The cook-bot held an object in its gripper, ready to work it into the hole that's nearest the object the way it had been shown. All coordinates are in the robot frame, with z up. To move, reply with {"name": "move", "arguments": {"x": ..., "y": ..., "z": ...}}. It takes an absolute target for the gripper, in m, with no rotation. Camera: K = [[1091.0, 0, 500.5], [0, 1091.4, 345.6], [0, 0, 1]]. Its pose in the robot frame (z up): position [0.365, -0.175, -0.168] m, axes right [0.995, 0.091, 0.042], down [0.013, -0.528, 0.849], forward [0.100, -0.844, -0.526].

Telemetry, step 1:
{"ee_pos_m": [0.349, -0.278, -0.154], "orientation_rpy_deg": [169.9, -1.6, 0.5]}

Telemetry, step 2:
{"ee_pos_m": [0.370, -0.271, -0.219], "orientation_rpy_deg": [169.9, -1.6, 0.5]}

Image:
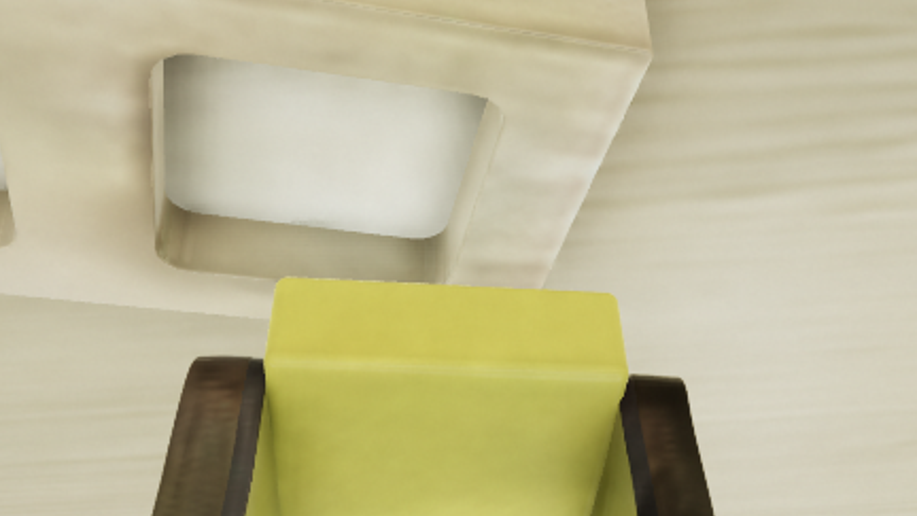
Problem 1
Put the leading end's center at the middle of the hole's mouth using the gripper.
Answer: {"name": "move", "arguments": {"x": 0.357, "y": -0.270, "z": -0.243}}

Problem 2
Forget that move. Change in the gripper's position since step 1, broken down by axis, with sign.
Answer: [0.021, 0.007, -0.065]
